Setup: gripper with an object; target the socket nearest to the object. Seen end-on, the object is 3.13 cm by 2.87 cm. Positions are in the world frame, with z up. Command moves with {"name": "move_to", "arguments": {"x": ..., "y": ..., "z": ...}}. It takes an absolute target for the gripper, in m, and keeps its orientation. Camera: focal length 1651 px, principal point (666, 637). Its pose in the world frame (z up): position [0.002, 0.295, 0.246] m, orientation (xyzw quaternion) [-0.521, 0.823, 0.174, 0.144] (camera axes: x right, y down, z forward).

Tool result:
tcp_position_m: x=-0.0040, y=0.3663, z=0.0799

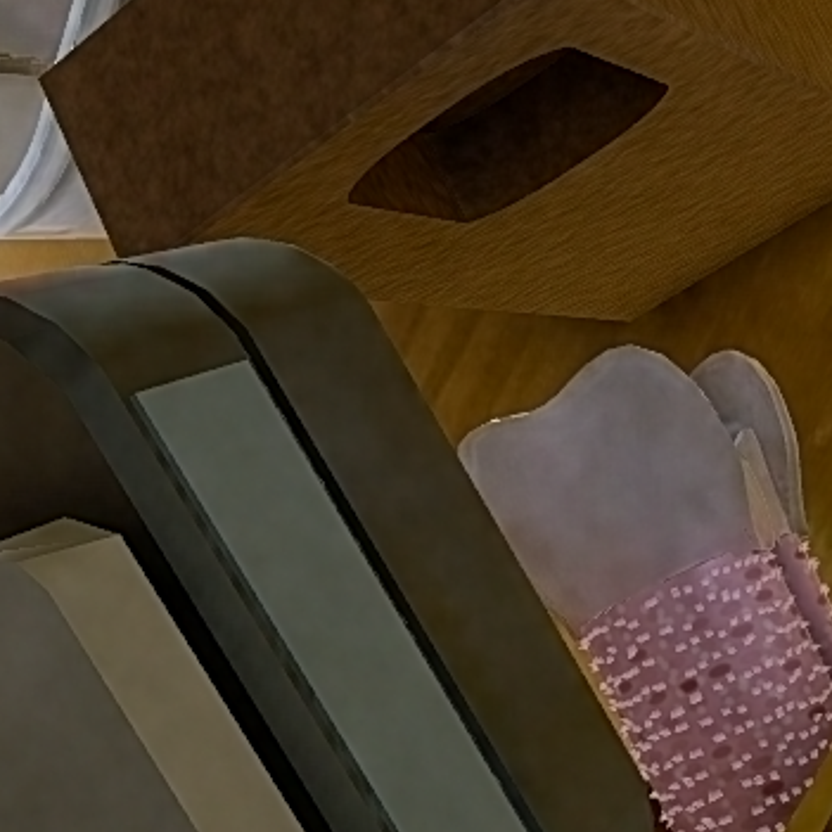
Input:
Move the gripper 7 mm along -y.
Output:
{"name": "move_to", "arguments": {"x": -0.0040, "y": 0.3593, "z": 0.0799}}
